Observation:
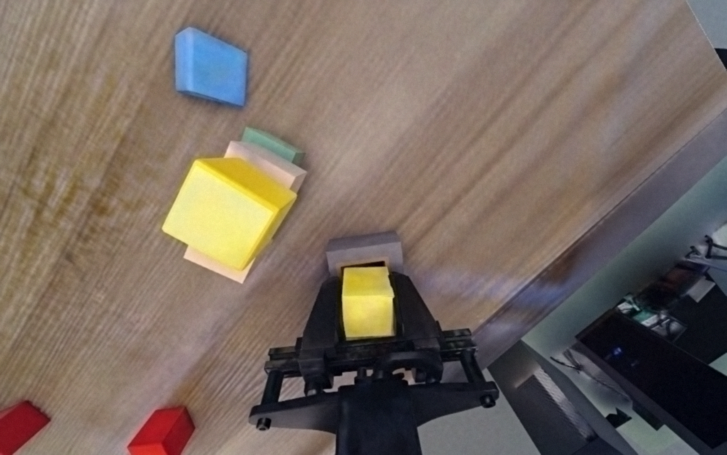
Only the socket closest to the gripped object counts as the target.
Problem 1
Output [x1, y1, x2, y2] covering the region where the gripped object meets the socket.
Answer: [300, 240, 400, 340]
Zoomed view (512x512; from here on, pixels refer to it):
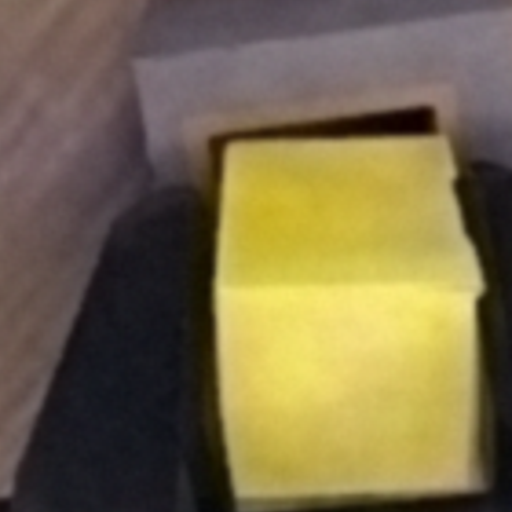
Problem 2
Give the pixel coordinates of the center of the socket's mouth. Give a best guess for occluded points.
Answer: (335, 221)
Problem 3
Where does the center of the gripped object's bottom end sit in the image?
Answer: (337, 229)
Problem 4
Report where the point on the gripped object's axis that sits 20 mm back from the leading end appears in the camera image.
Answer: (345, 330)
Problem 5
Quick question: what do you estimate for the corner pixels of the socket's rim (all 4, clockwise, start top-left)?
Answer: (206, 135), (434, 104), (456, 301), (240, 331)
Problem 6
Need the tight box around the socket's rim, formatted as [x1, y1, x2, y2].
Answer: [206, 104, 456, 331]
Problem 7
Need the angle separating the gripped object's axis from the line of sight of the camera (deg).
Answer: 35
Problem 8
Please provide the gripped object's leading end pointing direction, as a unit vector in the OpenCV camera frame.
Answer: [-0.04, -0.37, 0.93]
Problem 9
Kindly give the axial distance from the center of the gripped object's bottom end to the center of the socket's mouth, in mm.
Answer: 1.2
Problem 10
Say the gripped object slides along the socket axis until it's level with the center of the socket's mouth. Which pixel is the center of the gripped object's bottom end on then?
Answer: (336, 225)
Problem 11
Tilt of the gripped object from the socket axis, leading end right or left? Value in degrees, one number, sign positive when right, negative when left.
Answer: 1
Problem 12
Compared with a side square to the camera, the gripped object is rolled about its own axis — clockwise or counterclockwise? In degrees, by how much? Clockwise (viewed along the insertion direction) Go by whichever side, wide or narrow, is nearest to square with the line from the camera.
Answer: 3° clockwise
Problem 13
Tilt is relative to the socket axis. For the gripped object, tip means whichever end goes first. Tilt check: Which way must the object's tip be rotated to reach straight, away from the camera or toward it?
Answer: The tip must be rotated 4° away from the camera.
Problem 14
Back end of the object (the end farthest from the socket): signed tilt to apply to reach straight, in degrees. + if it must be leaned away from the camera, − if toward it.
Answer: -4°
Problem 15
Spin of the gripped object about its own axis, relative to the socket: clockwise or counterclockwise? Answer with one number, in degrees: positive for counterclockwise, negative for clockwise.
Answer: -7
